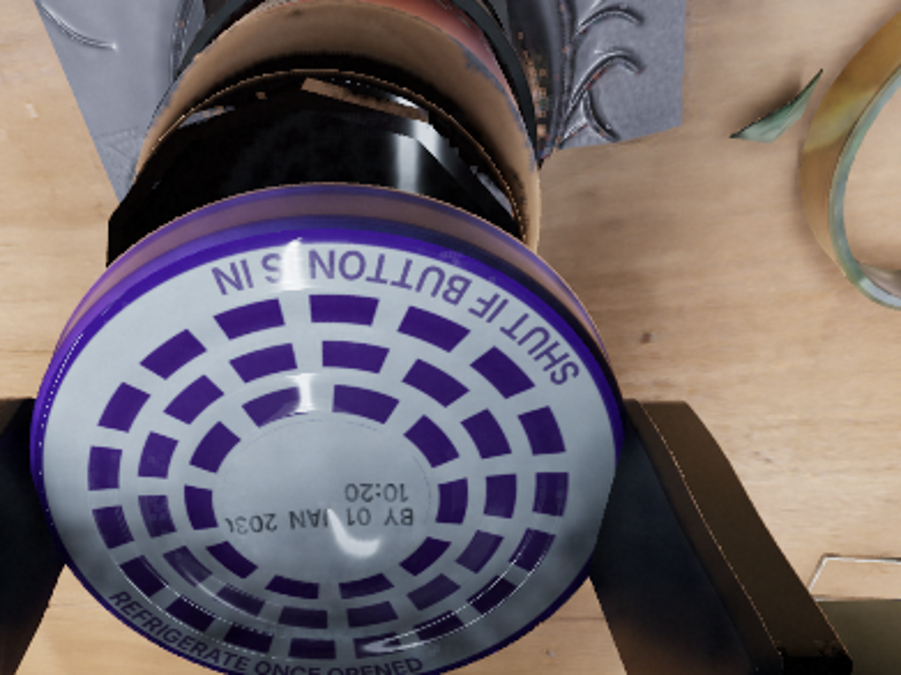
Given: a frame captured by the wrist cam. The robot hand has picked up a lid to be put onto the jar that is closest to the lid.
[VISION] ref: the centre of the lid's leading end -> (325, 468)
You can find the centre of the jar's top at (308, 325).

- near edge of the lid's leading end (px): (392, 186)
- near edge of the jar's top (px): (353, 93)
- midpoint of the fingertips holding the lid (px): (325, 432)
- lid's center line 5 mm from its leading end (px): (325, 494)
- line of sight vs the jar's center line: 28 deg

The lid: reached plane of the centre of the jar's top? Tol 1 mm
no
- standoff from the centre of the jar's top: 23.8 mm
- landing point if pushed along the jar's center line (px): (342, 368)
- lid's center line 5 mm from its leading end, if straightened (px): (321, 494)

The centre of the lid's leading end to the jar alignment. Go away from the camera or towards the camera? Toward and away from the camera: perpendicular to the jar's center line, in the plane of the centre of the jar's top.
towards

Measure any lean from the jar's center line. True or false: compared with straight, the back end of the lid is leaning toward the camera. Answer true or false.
true

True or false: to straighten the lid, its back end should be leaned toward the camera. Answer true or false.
false

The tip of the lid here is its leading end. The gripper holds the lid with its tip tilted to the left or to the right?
The tip is tilted to the left.
